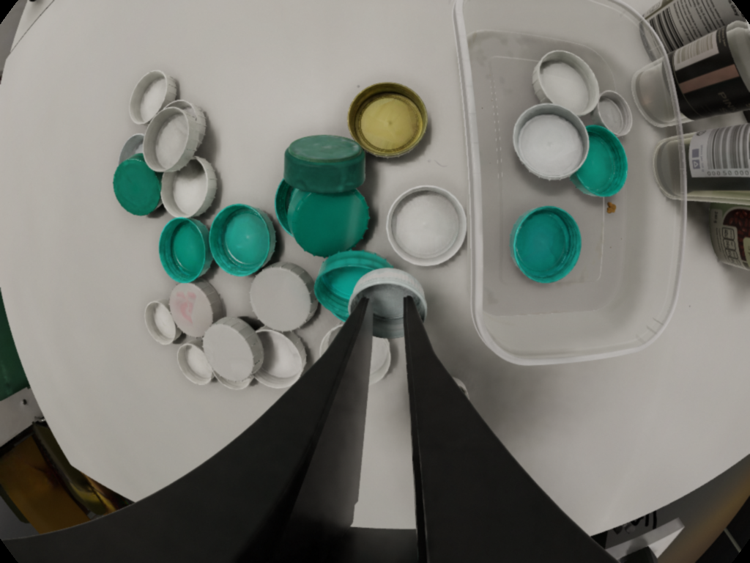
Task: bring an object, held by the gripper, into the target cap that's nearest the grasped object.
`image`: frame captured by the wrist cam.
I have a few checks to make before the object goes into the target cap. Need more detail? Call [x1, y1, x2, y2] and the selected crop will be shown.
[260, 80, 590, 410]
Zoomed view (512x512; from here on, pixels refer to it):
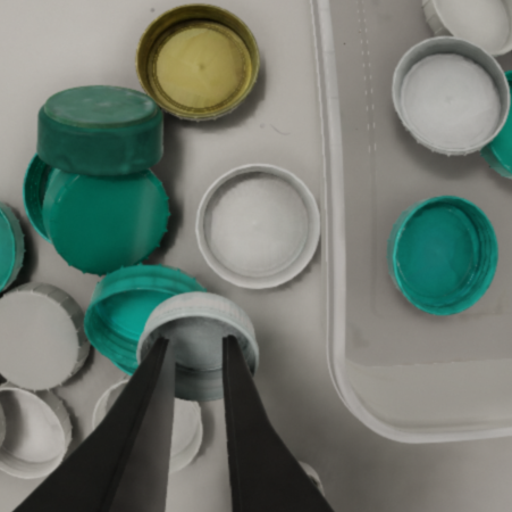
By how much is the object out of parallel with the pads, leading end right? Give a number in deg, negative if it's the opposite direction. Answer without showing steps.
2
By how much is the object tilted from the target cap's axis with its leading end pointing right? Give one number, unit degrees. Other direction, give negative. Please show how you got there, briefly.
Leading end at [199, 332]
10 mm back along its center line: [197, 361]
If it were straight, that would be at [198, 366]
The difference has a component of 1.6 px left
At about 4.39 px/mm, that's 1.6 / 4.39 = 0.4 mm
Its tail end leans asin(0.4 / 10) = 2° that way, so its leading end points right
So: 2
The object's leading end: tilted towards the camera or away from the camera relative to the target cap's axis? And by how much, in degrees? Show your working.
If it were straight, the object would be seen about 52° from end-on
It's seen about 42° from end-on
Its tail end leans 52 - 42 = 10° towards the camera, so its leading end points away from the camera
So: Away, 10°
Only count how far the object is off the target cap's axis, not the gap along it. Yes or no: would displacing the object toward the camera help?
No
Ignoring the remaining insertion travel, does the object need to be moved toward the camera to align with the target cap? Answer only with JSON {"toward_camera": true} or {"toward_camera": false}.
{"toward_camera": false}
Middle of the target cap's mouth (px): [148, 334]
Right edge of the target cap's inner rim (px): [211, 340]
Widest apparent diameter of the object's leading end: 108 px
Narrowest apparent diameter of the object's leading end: 81 px
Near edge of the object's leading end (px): [206, 288]
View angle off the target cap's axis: 53°
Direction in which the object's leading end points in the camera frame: [0.09, -0.63, 0.77]
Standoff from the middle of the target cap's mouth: 18.4 mm
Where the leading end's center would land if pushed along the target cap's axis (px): [202, 277]
